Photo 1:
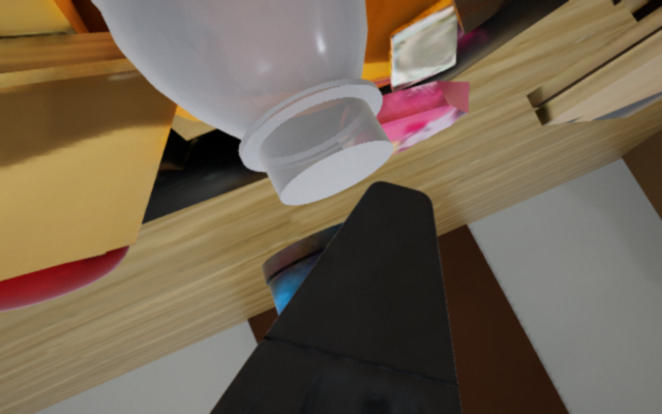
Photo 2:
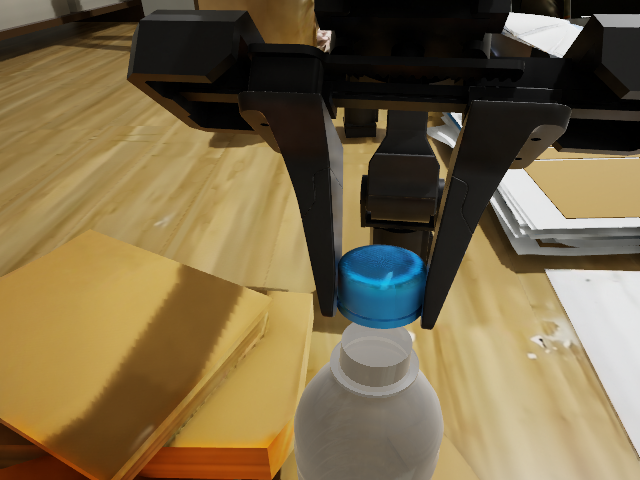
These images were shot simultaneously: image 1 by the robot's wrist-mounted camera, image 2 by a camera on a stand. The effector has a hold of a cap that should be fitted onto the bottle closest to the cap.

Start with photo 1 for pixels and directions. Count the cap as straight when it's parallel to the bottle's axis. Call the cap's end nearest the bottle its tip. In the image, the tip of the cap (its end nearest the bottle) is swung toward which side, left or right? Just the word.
right
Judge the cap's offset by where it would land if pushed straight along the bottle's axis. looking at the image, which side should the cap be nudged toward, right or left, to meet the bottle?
right
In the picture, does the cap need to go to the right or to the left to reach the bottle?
It needs to go to the right.
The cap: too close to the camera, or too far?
Too close
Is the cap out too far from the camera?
No
